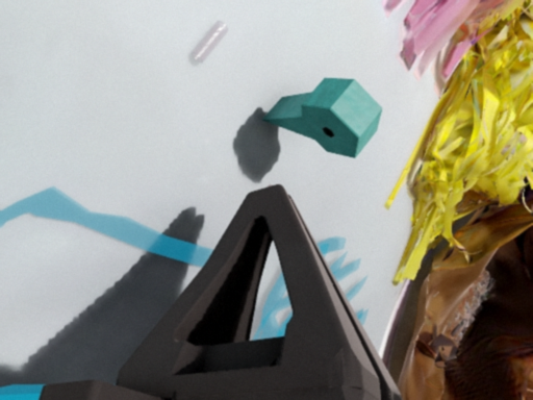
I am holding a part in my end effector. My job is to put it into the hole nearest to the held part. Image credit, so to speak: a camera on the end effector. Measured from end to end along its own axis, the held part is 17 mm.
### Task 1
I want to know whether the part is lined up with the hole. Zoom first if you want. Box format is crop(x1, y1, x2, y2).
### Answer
crop(240, 100, 350, 210)
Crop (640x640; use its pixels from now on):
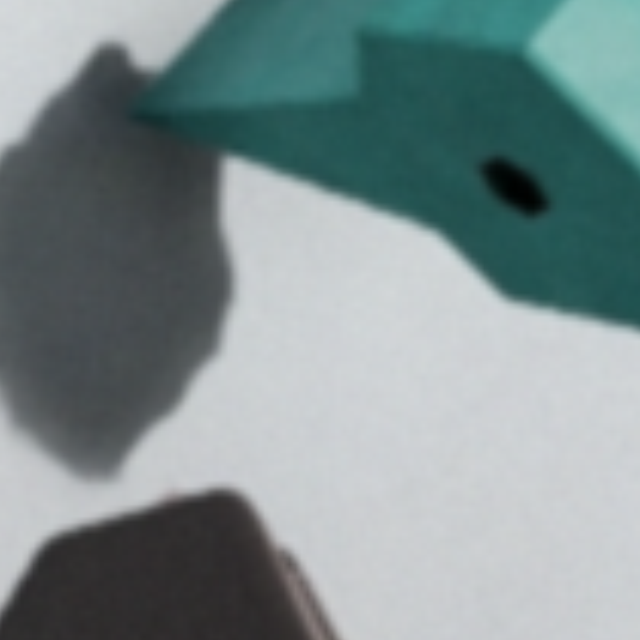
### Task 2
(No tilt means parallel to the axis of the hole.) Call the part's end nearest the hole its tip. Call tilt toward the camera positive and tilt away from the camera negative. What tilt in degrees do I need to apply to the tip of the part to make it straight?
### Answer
-12°
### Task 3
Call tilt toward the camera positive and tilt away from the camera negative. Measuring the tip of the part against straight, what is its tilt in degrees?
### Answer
+12°
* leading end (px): x=194, y=513
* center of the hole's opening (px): x=514, y=187
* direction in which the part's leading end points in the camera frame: [0.73, -0.68, 0.06]
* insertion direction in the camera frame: [0.62, -0.74, 0.26]
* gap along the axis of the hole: 33 mm
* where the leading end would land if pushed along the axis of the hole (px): x=488, y=163
